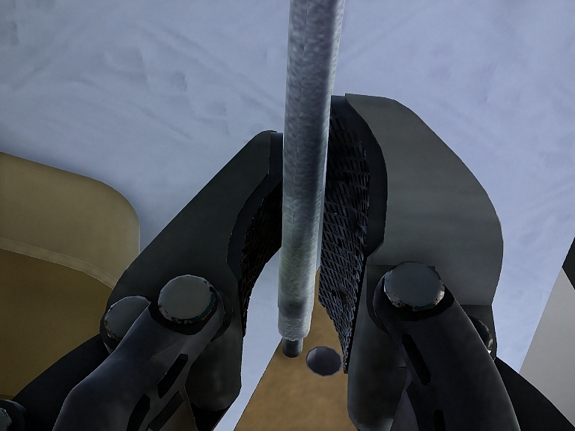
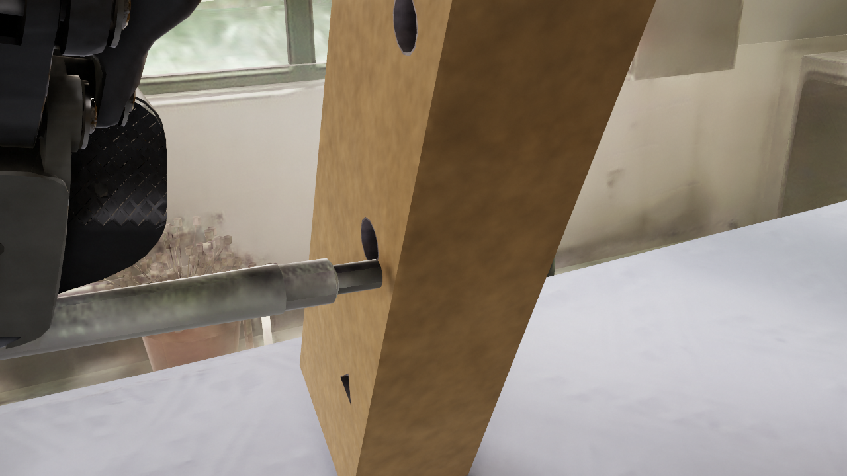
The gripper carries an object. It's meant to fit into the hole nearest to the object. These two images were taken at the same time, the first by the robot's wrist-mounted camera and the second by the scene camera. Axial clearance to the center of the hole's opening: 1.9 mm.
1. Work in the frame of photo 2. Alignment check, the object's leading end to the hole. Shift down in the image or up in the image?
Up
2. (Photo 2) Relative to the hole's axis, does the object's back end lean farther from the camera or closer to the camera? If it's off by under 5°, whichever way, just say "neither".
neither
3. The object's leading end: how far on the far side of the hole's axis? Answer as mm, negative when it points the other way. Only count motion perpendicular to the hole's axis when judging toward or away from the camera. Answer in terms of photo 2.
-7.4
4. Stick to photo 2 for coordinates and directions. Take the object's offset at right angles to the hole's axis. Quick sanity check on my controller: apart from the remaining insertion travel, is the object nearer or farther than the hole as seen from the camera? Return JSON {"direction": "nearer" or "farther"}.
{"direction": "nearer"}
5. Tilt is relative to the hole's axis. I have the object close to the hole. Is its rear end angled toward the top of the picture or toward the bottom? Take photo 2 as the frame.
Top
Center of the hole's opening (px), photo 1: (324, 360)
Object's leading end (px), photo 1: (291, 349)
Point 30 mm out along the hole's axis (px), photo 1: (335, 290)
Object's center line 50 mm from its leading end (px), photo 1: (301, 227)
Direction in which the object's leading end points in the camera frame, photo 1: [-0.04, 0.74, 0.67]
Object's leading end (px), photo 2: (377, 273)
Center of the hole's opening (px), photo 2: (369, 242)
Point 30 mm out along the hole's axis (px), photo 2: (229, 267)
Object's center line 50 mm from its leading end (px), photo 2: (120, 312)
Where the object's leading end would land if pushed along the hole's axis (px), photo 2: (385, 272)
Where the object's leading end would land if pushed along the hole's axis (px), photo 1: (291, 353)
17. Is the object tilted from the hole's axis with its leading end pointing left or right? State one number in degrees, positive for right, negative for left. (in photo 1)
1
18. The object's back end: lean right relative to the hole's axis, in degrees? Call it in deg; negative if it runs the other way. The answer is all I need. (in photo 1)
-1
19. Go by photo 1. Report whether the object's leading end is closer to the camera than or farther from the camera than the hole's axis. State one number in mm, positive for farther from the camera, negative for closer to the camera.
1.0
